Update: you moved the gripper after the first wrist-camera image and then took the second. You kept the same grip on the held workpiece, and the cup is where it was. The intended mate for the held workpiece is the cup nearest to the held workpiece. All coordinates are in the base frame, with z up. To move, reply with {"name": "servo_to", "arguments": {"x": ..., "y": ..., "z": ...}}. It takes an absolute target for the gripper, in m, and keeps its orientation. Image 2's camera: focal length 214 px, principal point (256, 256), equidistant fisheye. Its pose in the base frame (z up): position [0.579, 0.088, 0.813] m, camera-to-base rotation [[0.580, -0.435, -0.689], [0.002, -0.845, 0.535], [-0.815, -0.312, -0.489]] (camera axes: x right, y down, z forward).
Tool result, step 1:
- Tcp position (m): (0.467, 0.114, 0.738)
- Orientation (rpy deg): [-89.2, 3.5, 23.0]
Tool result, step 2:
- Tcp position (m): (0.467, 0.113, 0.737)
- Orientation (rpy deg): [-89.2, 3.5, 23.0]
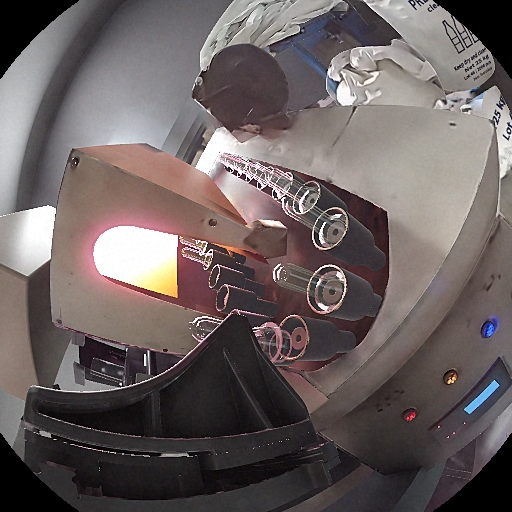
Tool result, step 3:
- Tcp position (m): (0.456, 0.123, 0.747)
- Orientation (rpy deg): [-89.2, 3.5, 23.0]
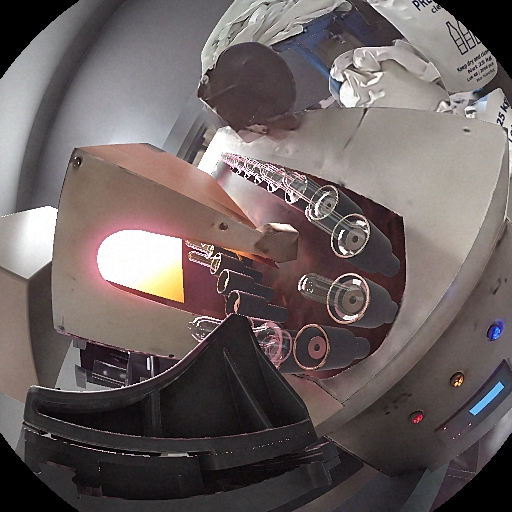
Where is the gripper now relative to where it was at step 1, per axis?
(-0.011, 0.009, 0.009)
